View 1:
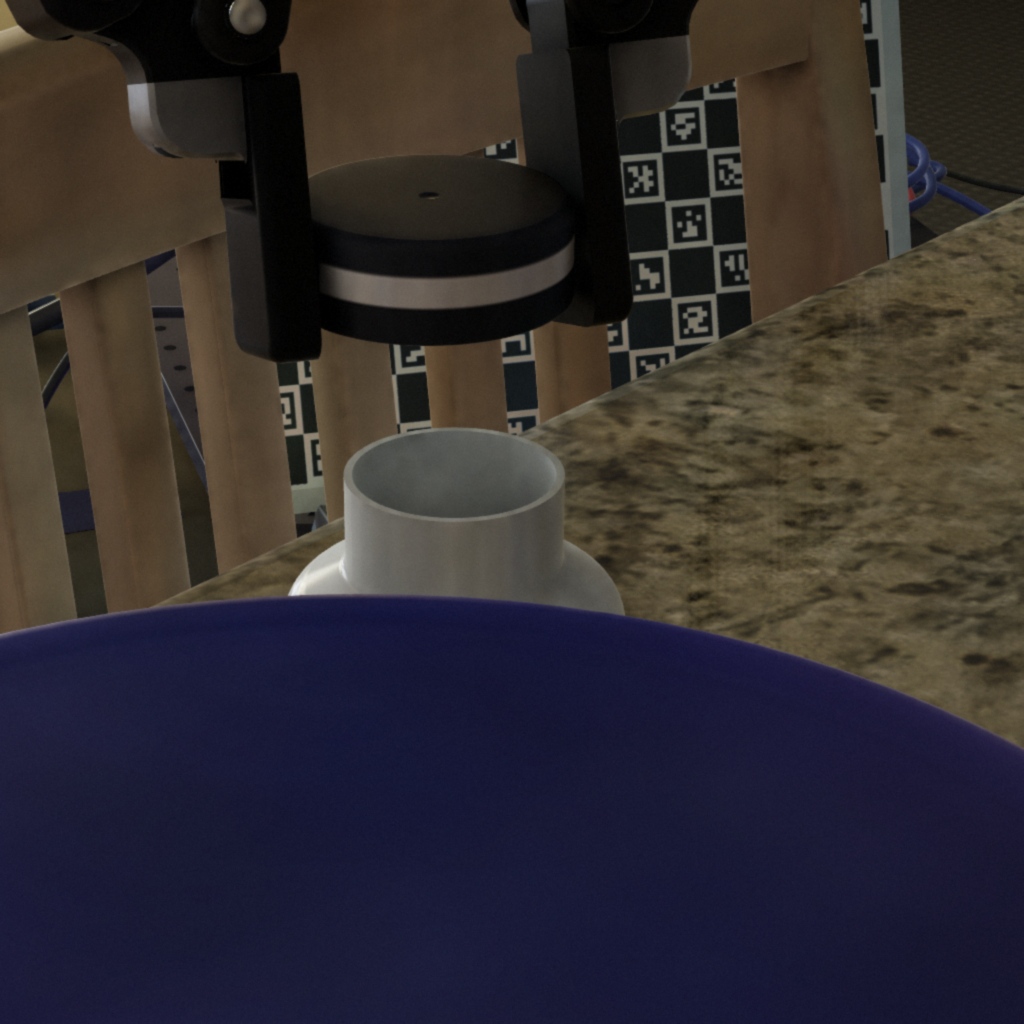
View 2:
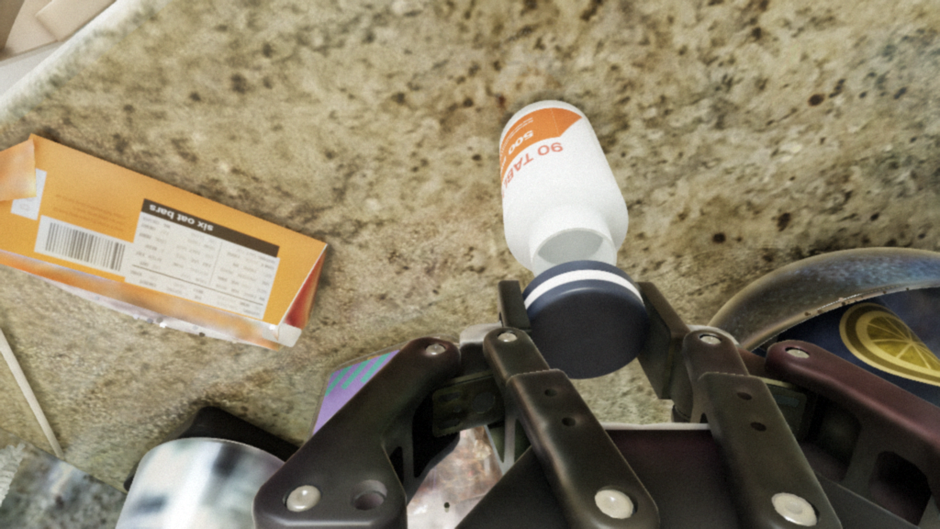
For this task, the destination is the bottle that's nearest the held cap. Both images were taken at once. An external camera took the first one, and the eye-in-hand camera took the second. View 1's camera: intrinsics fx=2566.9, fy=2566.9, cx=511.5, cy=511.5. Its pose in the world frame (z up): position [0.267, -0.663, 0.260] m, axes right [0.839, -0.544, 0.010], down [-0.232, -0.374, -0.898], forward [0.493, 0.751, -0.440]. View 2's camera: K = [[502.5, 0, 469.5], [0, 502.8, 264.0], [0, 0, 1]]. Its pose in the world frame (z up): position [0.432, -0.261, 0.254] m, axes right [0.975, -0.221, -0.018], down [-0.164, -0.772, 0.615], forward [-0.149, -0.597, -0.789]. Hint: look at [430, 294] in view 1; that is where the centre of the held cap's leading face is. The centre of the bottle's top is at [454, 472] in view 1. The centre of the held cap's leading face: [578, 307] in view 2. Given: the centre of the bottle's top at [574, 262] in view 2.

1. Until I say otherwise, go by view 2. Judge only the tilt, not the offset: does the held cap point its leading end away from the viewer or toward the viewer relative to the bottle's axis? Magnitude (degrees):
away, 1 deg
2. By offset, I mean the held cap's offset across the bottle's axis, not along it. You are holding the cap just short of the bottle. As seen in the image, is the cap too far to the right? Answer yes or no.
No
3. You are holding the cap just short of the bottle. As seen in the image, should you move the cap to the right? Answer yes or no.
Yes
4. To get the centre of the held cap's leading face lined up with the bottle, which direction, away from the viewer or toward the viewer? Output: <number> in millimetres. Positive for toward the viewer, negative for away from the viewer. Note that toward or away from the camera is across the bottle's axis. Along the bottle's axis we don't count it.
-2.7
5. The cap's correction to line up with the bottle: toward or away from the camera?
Away
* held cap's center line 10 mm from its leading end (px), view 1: [429, 226]
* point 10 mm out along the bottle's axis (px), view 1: [454, 408]
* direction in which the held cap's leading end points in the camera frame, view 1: [-0.01, 0.90, 0.43]
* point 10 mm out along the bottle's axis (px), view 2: [578, 279]
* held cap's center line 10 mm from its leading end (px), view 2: [582, 328]
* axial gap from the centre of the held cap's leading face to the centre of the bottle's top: 26.8 mm
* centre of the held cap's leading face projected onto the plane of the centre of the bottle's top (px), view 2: [567, 258]
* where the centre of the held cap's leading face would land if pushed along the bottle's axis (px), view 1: [431, 469]
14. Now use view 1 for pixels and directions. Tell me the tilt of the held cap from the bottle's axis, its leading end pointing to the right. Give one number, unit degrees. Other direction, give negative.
0
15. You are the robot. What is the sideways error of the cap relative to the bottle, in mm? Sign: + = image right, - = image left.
-3.3 mm
